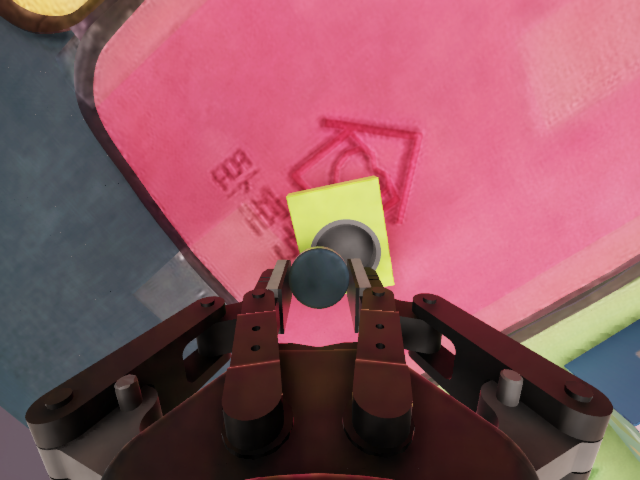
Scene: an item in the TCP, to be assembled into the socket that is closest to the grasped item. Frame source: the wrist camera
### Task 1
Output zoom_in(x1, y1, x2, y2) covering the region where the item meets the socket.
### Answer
zoom_in(220, 150, 430, 360)
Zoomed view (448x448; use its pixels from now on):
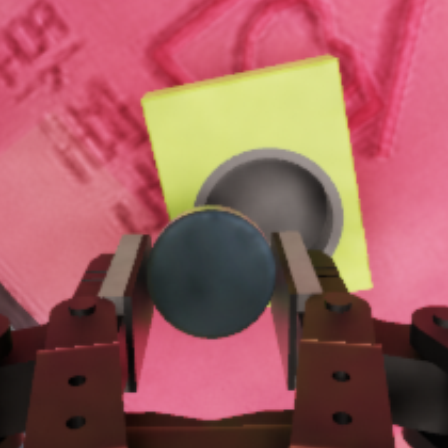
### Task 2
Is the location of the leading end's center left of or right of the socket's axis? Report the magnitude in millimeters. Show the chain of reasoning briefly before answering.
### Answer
Leading end at (211, 265), socket at (267, 221)
Gap along the axis ≈ 10.3 mm
Pushed straight in, it lands at (212, 251)
Its miss has a component of 57.2 px left
Scale that way ≈ 3.64 px/mm
Offset = 57.2 / 3.64 = 15.7 mm
Answer: 15.7 mm left
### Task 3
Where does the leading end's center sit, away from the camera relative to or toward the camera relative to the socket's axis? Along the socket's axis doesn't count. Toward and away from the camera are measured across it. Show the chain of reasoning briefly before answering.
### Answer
Leading end at (211, 265), socket at (267, 221)
Gap along the axis ≈ 10.3 mm
Pushed straight in, it lands at (212, 251)
Its miss has a component of 26.0 px away from the camera
Scale that way ≈ 3.42 px/mm
Offset = 26.0 / 3.42 = 7.6 mm
Answer: Away
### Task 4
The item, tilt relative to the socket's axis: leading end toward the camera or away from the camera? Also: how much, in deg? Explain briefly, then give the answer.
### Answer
Leading end at (211, 265)
10 mm back along its center line: (211, 271)
If it were straight, that would be at (210, 281)
The difference has a component of 10.0 px toward the camera
At about 3.76 px/mm, that's 10.0 / 3.76 = 2.7 mm
Its tail end leans asin(2.7 / 10) = 16° that way, so its leading end points away from the camera
Answer: 16 degrees away
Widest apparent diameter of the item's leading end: 122 px
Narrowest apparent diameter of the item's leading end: 120 px
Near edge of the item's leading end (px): (207, 205)
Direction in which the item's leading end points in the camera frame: [0.00, -0.01, 1.00]
